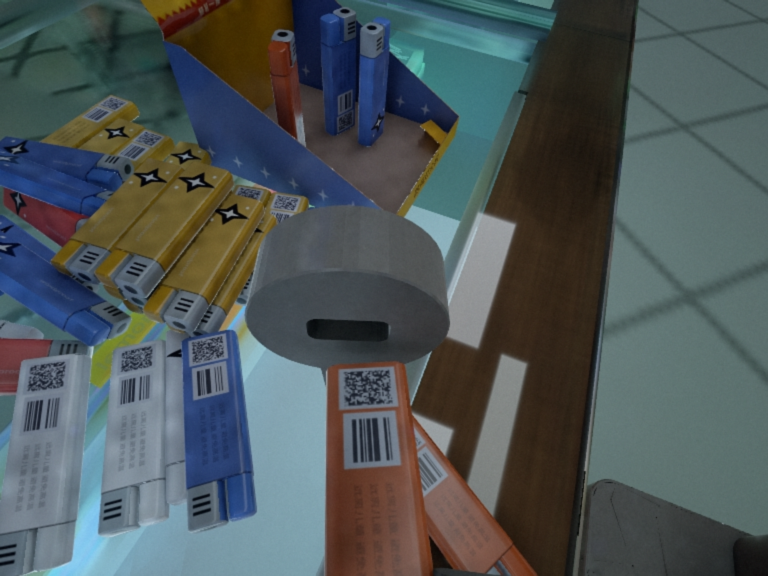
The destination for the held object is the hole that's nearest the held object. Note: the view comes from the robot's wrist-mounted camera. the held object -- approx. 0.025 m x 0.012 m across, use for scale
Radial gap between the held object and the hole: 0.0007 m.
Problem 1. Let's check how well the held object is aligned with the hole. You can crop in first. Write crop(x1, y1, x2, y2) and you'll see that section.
crop(220, 246, 550, 576)
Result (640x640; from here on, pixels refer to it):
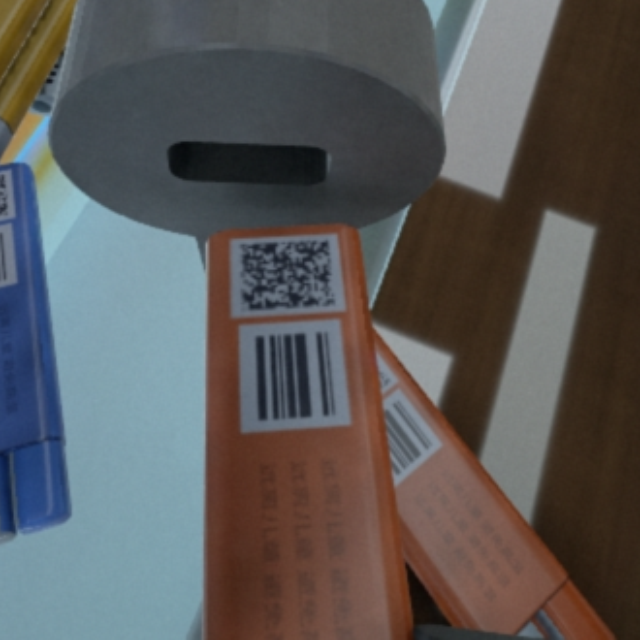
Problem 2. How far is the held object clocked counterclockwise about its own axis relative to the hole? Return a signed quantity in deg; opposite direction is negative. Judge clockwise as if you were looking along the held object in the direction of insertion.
2
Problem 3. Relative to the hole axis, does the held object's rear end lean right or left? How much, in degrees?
Right, 4°
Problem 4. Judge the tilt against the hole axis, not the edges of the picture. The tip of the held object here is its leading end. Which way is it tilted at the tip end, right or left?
left
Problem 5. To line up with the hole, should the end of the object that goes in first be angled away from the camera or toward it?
toward
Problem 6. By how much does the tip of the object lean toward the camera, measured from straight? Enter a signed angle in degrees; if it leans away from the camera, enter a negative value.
-8°
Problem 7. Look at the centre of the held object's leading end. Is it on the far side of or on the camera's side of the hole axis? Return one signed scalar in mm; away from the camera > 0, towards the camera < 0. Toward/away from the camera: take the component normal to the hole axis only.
8.5
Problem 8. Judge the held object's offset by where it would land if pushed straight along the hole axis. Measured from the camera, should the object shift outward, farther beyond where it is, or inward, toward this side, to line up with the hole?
Inward
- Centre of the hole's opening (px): (249, 164)
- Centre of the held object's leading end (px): (283, 244)
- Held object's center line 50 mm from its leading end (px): (305, 595)
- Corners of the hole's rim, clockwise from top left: (165, 140), (333, 147), (325, 186), (170, 180)
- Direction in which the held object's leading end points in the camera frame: [-0.08, -0.73, 0.68]
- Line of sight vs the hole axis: 61°
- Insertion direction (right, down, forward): [0.00, -0.82, 0.57]
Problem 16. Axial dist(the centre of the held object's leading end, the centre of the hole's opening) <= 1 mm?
No
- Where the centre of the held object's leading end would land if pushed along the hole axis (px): (284, 189)
